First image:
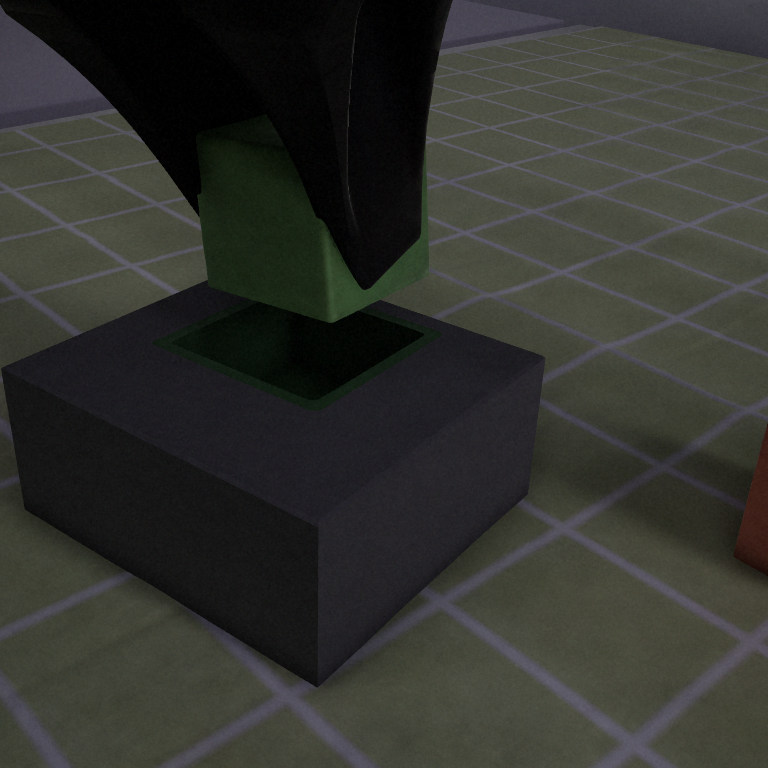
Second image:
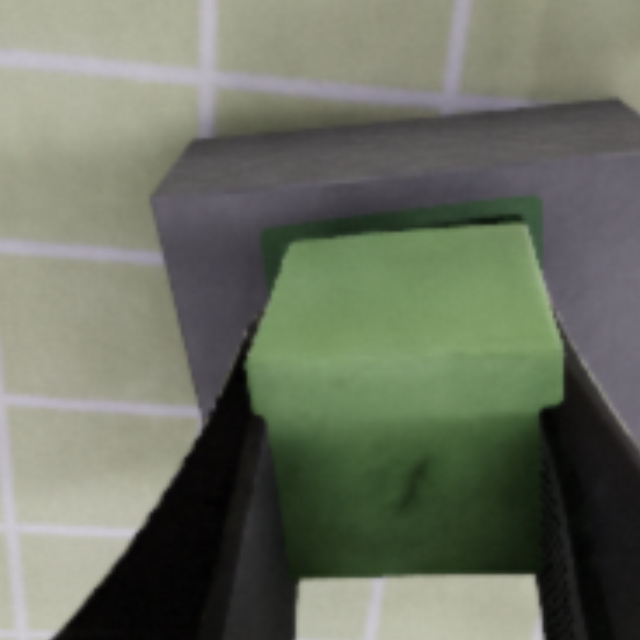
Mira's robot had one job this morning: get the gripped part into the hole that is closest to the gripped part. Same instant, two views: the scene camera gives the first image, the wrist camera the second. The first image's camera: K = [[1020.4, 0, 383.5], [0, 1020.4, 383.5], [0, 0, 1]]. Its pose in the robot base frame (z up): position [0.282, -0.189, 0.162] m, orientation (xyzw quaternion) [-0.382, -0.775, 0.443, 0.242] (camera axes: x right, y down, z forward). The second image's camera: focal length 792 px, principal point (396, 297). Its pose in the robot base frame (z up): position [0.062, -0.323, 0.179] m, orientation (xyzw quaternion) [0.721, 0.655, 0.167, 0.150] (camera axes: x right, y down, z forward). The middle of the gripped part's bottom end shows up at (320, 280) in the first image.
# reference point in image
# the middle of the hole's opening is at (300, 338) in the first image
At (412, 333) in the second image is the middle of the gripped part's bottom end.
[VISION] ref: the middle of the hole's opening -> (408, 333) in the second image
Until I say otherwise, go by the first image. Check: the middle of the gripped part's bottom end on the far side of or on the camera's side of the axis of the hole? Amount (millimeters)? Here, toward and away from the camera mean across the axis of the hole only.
5 mm to the far side
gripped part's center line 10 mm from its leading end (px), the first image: (318, 236)
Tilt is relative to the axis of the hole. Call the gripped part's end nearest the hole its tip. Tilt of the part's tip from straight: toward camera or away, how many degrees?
Toward, 3°
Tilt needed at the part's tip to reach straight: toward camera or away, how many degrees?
Away, 3°
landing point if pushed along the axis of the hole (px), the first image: (319, 328)
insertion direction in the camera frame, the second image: [-0.04, -0.44, 0.90]
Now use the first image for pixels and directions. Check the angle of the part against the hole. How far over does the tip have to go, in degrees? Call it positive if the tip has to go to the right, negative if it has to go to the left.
-3°
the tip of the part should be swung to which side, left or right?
left
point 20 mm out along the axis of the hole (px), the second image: (416, 396)
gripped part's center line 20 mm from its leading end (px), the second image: (411, 404)
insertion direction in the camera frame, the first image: [-0.04, 0.87, 0.49]
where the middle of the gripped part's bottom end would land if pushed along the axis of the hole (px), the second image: (407, 299)
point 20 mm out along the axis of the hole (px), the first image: (300, 254)
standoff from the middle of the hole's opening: 12 mm
